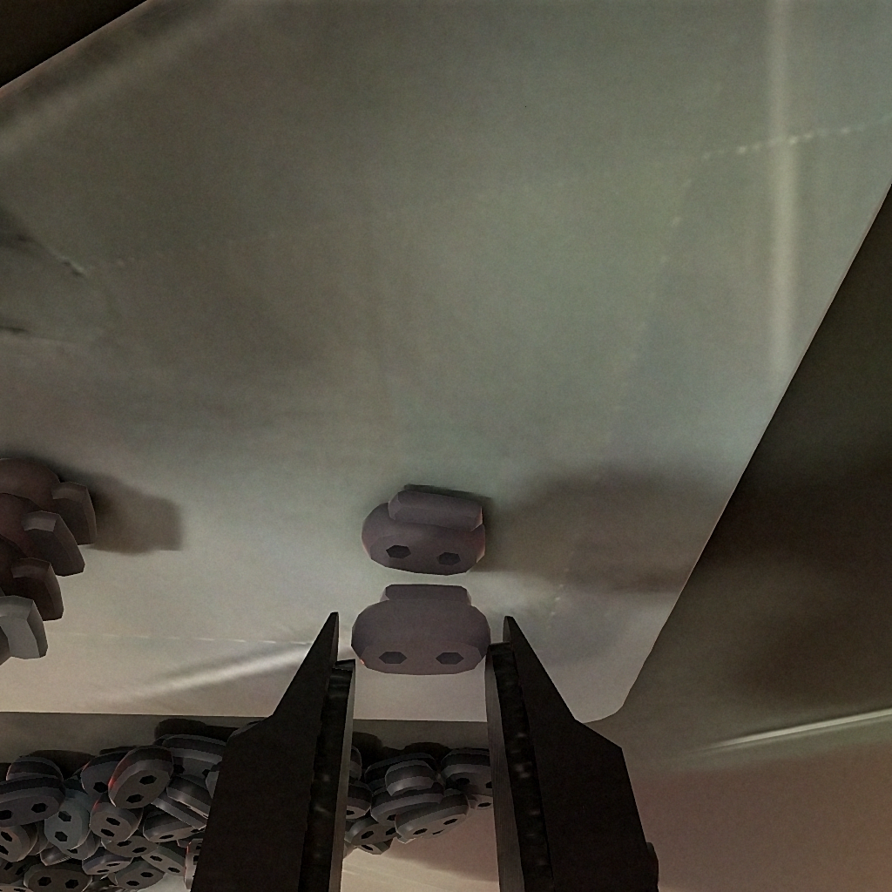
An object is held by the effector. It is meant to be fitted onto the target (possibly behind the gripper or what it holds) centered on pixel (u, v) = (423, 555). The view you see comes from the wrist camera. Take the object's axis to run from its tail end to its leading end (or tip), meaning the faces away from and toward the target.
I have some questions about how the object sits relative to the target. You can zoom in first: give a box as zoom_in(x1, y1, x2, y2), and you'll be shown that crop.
zoom_in(290, 480, 510, 700)
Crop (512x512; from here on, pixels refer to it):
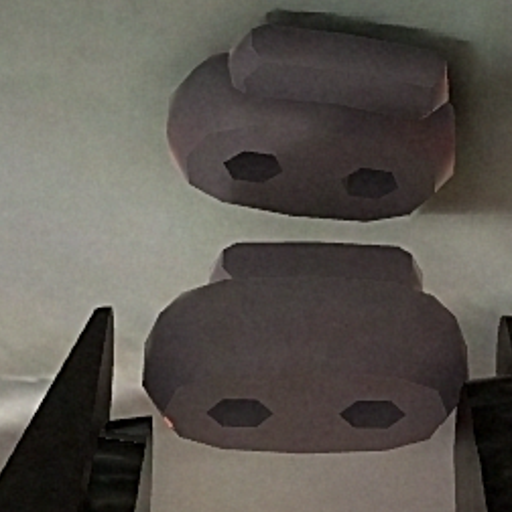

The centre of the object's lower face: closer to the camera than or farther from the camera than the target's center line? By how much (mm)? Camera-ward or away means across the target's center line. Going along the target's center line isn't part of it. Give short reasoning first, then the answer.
Leading end at (306, 320), target at (311, 174)
Gap along the axis ≈ 13.4 mm
Pushed straight on, it lands at (309, 160)
Its miss has a component of 14.5 px closer to the camera
Scale that way ≈ 7.3 px/mm
Offset = 14.5 / 7.3 = 2.0 mm
Answer: Closer, 2.0 mm

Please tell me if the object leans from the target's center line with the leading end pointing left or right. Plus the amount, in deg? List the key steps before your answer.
Leading end at (306, 320)
10 mm back along its center line: (306, 452)
If it were straight, that would be at (304, 453)
The difference has a component of 1.4 px right
At about 14.95 px/mm, that's 1.4 / 14.95 = 0.1 mm
Its tail end leans asin(0.1 / 10) = 1° that way, so its leading end points left
Answer: Left, 1°

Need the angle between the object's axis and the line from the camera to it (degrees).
60°

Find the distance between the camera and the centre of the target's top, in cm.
15.3 cm

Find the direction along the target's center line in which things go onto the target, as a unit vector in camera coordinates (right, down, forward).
[0.00, -0.77, 0.64]

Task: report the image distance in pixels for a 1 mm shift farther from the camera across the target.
7.2
